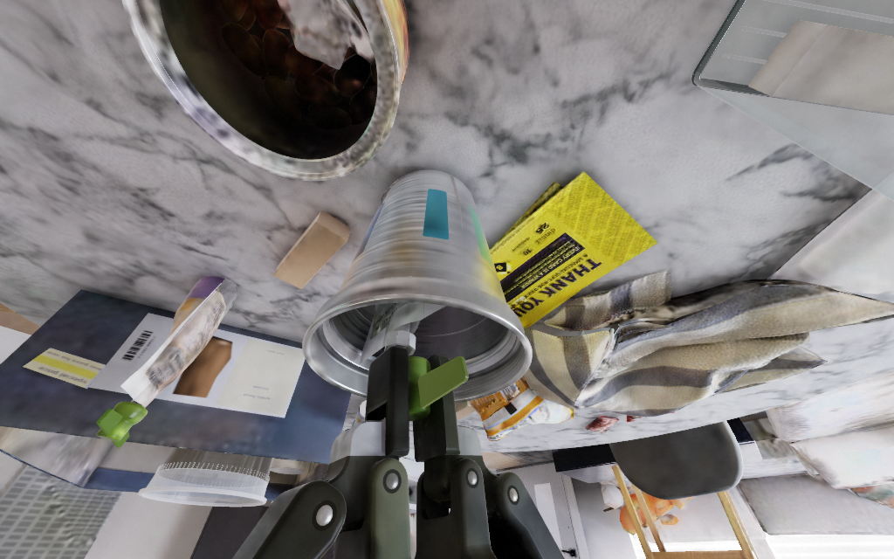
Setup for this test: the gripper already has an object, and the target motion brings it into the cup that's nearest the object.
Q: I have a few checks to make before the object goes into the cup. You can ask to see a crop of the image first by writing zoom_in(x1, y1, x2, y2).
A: zoom_in(200, 10, 670, 480)
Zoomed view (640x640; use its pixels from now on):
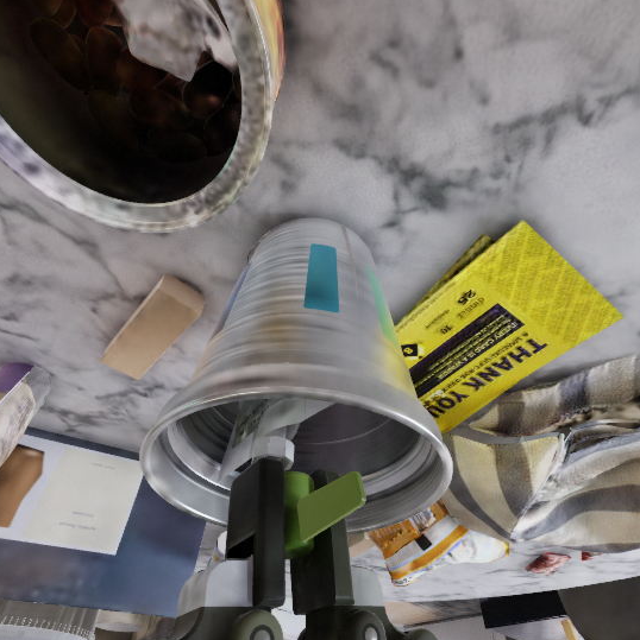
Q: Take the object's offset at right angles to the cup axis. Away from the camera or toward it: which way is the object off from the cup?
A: toward
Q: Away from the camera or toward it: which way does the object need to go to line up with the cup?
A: away
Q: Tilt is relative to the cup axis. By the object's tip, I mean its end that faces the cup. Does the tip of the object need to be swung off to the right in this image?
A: Yes.
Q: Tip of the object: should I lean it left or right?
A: Right.
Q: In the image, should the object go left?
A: No
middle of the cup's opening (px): (299, 483)
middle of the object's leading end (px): (284, 480)
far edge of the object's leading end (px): (283, 492)
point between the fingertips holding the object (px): (286, 476)
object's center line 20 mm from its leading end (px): (290, 546)
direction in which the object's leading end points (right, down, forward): [-0.17, -0.76, 0.63]
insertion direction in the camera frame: [0.00, -0.73, 0.68]
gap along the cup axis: 2.1 mm
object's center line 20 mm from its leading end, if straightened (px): (277, 545)
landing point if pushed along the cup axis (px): (284, 474)
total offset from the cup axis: 7.5 mm
